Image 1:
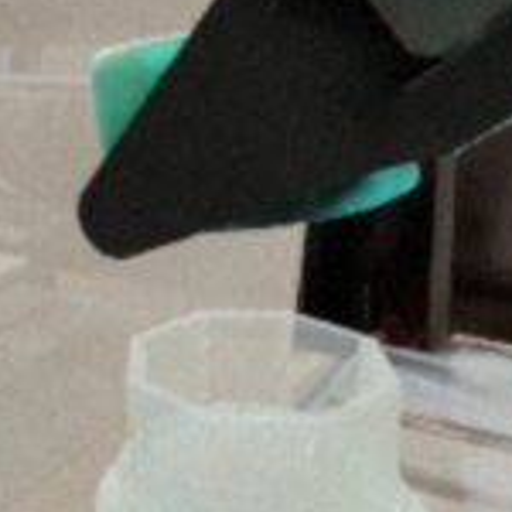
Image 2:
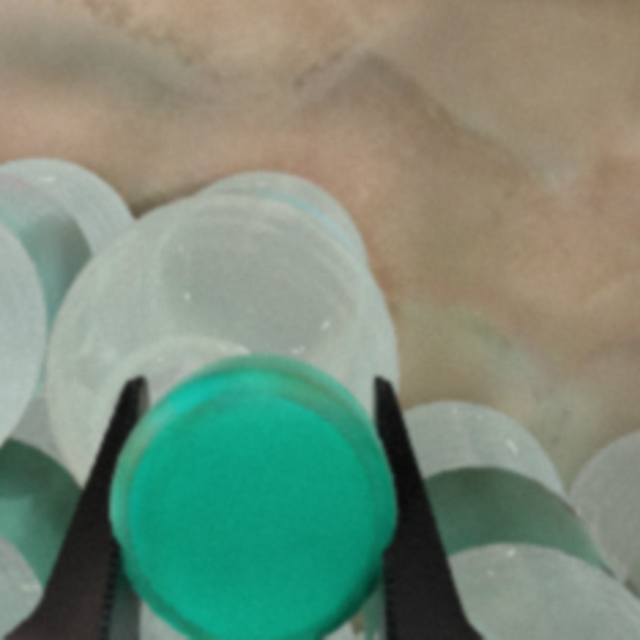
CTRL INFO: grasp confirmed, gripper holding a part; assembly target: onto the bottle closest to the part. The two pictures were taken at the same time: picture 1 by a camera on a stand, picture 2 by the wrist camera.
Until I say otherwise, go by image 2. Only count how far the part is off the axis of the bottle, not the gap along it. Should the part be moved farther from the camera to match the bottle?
Yes
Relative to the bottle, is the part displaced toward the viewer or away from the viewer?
Toward the viewer
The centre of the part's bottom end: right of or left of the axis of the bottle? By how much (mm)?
10 mm right
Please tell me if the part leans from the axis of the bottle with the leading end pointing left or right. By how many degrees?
2° right
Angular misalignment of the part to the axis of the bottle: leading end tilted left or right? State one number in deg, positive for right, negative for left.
2
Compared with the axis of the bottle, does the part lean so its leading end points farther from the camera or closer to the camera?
Farther
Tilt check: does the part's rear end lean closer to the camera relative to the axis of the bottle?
Yes
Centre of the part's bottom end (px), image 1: (255, 195)
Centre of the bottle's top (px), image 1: (254, 358)
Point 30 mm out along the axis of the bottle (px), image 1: (251, 38)
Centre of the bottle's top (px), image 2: (178, 475)
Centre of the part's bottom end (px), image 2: (259, 480)
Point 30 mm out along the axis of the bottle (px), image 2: (141, 565)
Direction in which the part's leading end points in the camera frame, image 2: [0.11, 0.01, 0.99]
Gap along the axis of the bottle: 13 mm
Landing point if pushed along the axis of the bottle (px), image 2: (265, 449)
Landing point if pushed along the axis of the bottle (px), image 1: (256, 310)
